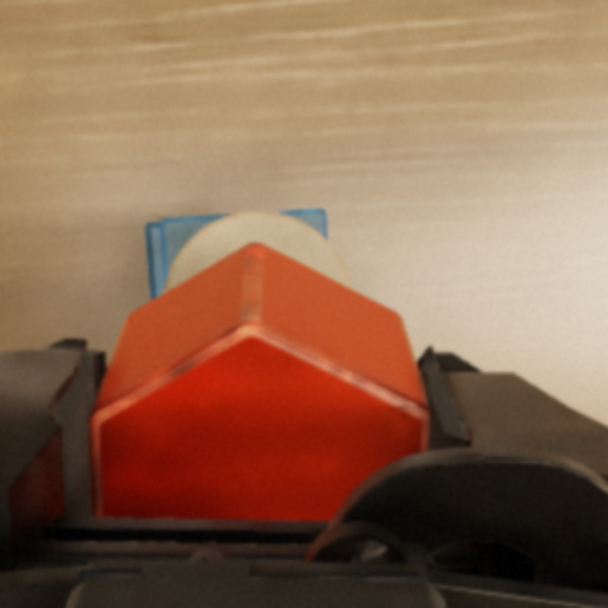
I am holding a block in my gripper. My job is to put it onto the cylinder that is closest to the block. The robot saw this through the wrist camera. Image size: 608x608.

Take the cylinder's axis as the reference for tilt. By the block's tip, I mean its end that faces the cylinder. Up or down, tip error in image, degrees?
Up 13°

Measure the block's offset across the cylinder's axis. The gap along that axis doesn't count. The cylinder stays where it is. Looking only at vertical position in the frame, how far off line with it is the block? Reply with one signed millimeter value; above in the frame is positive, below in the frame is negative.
-10.4 mm

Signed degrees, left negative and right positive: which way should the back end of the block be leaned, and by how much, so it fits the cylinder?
+4°

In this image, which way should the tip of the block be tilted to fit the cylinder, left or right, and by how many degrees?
Left, 4 degrees
